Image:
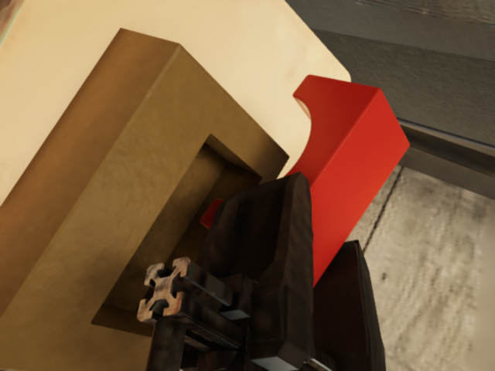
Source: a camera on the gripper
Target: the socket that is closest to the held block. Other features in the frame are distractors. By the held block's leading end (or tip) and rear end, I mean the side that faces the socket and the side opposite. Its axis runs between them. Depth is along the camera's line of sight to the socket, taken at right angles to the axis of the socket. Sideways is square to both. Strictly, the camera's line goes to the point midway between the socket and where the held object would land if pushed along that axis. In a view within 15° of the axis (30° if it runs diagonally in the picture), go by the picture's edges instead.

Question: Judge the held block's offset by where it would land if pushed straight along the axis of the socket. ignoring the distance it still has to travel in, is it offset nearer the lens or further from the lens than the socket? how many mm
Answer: further from the lens, 16.6 mm
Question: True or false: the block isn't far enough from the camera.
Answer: False
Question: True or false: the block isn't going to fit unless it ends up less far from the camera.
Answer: True
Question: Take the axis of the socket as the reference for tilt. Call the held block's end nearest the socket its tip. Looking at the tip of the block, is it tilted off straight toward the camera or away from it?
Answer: Away
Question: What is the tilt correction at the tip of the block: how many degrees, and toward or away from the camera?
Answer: 7° toward the camera
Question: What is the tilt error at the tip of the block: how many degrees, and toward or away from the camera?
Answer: 7° away from the camera
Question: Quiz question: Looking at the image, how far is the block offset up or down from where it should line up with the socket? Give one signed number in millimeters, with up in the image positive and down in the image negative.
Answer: +35.9 mm
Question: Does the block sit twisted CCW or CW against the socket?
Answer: It sits twisted 5° CW.
